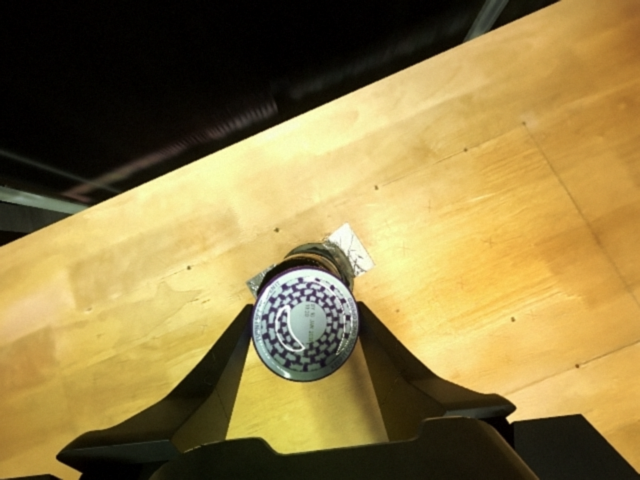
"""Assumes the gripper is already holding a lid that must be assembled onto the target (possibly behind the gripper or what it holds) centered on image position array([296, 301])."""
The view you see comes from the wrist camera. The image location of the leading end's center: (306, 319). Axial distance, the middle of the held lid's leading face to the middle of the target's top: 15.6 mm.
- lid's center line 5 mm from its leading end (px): (307, 321)
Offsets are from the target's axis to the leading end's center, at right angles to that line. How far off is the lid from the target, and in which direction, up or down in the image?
8 mm down
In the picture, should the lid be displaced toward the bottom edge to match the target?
No
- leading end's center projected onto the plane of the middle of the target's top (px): (309, 313)
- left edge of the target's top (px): (255, 300)
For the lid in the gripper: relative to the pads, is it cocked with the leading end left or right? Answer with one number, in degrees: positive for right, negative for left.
-0.1
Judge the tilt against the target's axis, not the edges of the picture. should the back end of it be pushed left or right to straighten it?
left
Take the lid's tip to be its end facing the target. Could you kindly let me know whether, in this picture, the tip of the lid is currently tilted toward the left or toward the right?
The tip is tilted toward the left.
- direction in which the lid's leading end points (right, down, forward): [-0.13, 0.17, 0.98]
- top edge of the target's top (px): (297, 258)
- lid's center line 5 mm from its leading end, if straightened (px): (305, 322)
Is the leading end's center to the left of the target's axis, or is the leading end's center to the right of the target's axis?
right
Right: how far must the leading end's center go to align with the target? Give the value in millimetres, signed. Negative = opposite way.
-9
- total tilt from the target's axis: 11.9°
